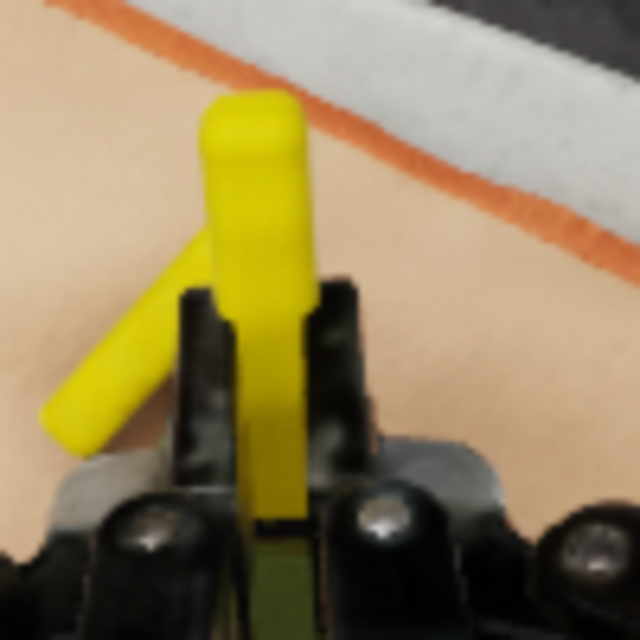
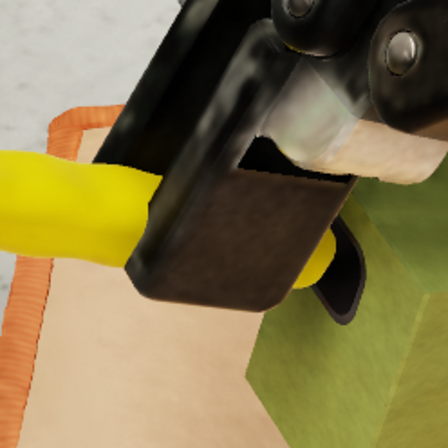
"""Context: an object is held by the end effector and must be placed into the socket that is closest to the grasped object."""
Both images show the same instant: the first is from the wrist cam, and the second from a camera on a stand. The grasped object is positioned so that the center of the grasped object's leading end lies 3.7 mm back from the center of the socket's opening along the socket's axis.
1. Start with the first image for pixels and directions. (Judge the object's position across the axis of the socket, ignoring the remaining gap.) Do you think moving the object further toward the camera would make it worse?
Yes
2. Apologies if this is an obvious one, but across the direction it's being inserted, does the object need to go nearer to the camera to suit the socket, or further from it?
further
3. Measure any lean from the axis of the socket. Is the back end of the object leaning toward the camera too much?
Yes
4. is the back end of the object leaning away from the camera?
no
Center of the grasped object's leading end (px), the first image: (284, 505)
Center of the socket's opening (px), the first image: (287, 517)
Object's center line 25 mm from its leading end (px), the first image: (270, 341)
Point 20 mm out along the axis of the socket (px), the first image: (275, 370)
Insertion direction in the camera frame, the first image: [0.10, 0.92, 0.39]
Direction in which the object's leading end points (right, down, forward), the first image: [0.10, 0.77, 0.64]
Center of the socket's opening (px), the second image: (334, 265)
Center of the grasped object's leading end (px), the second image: (317, 245)
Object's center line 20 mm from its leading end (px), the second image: (193, 226)
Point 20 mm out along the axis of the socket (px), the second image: (197, 284)
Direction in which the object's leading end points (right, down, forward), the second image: [0.69, 0.14, 0.71]
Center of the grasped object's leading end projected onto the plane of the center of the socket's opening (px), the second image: (342, 241)
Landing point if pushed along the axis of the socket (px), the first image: (286, 532)
